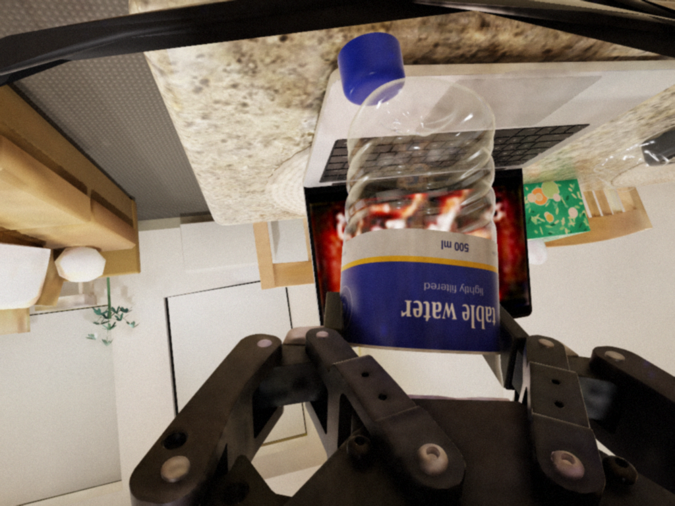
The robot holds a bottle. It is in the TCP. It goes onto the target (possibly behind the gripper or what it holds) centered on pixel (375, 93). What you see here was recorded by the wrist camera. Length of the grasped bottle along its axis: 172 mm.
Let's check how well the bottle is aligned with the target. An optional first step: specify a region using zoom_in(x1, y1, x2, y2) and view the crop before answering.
zoom_in(250, 0, 590, 340)
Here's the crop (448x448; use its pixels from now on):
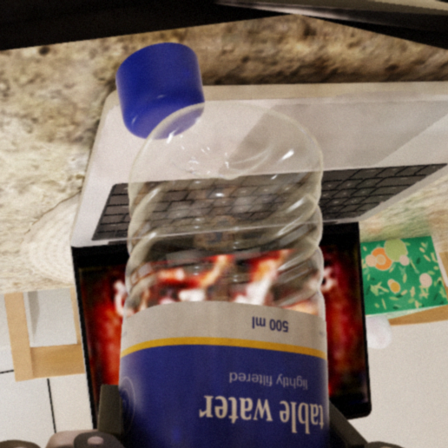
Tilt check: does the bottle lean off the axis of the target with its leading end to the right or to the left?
right
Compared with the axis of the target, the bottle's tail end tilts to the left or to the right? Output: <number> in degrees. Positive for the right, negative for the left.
-10.5
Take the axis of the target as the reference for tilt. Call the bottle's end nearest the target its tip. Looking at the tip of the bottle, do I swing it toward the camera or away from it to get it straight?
Toward
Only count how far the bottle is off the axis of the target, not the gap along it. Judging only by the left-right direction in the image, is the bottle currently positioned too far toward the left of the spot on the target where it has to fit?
No
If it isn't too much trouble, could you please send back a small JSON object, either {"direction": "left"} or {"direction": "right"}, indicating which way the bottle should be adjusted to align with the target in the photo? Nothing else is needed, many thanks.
{"direction": "left"}
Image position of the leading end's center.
(220, 147)
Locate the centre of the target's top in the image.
(165, 122)
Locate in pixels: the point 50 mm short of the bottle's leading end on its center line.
(218, 280)
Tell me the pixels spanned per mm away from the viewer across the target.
1.4
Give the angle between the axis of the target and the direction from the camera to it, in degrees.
60.4 deg
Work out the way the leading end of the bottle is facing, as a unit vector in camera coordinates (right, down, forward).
[0.06, -0.98, 0.20]
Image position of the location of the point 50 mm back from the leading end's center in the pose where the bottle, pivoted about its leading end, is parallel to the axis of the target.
(245, 282)
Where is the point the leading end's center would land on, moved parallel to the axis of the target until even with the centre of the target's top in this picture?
(213, 110)
